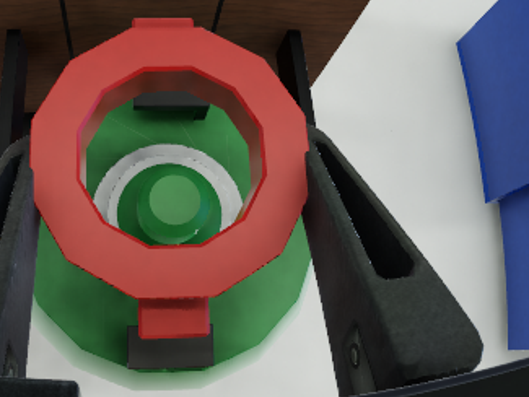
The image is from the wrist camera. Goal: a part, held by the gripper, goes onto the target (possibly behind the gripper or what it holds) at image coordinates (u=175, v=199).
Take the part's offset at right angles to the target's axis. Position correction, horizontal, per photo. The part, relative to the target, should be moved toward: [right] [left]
Right
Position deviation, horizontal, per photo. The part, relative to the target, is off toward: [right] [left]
Left
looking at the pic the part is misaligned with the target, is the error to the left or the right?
to the left
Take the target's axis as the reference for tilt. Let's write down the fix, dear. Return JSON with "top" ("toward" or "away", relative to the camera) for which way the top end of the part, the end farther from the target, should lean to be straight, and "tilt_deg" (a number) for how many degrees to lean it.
{"top": "away", "tilt_deg": 3}
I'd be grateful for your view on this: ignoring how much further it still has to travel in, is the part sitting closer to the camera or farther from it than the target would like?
farther
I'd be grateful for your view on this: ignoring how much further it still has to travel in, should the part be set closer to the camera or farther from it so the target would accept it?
closer
